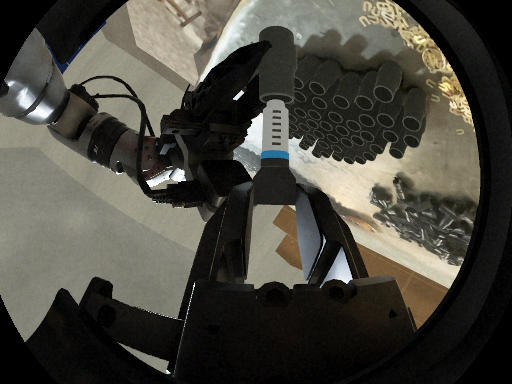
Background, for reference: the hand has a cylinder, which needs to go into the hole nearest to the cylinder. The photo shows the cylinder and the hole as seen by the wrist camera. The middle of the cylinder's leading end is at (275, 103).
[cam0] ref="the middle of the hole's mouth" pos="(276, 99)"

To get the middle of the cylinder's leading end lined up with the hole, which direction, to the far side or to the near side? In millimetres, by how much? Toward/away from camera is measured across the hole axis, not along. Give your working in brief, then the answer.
Leading end at (275, 103), hole at (276, 99)
Gap along the axis ≈ 3.4 mm
Pushed straight in, it lands at (275, 97)
Its miss has a component of 1.9 px to the near side
Scale that way ≈ 0.55 px/mm
Offset = 1.9 / 0.55 = 3.5 mm
=> 3.5 mm to the far side

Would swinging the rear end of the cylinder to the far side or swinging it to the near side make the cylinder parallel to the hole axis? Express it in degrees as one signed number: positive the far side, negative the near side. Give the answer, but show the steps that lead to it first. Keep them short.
If it were straight, the cylinder would be seen about 72° from end-on
It's seen about 63° from end-on
Its rear end leans 72 - 63 = 9° to the near side, so its leading end points to the far side
=> +9
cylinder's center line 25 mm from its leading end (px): (275, 144)
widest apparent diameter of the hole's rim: 31 px
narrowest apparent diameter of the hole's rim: 10 px
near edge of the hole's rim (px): (276, 94)
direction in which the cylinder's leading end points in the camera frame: [0.03, -1.00, -0.01]
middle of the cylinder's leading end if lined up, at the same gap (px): (276, 105)
